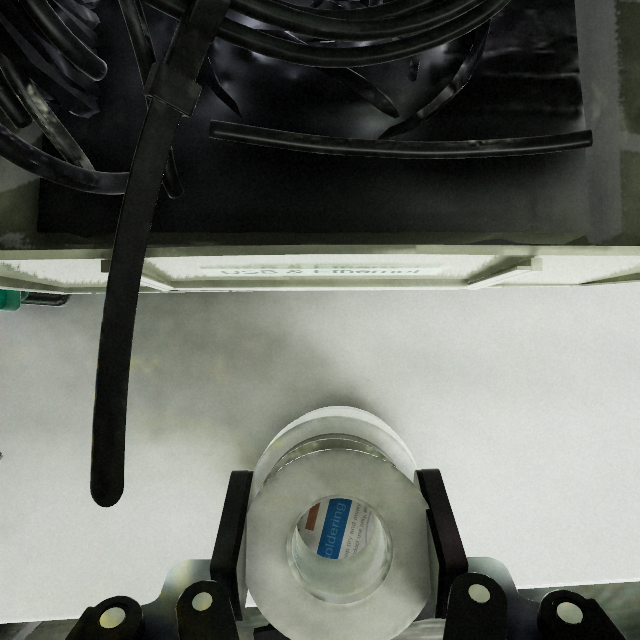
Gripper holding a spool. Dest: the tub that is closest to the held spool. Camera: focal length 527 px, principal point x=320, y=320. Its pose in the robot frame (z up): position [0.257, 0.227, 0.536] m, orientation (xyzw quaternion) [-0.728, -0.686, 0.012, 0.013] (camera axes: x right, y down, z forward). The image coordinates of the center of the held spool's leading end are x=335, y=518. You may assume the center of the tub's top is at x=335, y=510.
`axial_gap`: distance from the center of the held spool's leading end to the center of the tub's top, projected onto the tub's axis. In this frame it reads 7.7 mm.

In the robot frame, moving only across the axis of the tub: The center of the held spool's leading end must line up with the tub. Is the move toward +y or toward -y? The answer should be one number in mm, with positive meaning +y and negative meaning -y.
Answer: 0
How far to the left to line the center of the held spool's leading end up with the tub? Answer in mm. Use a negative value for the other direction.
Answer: 0
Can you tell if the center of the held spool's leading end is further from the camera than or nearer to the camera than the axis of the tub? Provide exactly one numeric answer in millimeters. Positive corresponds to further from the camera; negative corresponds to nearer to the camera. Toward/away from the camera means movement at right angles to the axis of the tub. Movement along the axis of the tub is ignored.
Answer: 0
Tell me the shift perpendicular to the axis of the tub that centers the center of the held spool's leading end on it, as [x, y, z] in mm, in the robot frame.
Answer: [0.1, 0.2, 0.0]
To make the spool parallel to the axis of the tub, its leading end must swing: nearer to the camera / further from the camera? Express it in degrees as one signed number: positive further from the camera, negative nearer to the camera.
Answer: -8
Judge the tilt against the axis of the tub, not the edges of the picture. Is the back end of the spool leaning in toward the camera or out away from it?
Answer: toward
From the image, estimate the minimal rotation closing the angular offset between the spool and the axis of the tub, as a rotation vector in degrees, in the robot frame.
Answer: [0, 8, 0]
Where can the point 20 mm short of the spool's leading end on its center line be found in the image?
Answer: x=336, y=531
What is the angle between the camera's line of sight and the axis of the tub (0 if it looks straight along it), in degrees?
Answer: 18
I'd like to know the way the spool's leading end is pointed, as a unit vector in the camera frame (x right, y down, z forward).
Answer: [0.01, 0.17, 0.98]
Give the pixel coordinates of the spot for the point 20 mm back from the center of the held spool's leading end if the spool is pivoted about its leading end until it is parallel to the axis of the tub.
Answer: x=337, y=541
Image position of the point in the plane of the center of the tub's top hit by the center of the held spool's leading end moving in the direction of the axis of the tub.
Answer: x=334, y=510
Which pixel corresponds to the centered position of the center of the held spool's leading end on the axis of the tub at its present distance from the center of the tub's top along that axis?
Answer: x=336, y=518
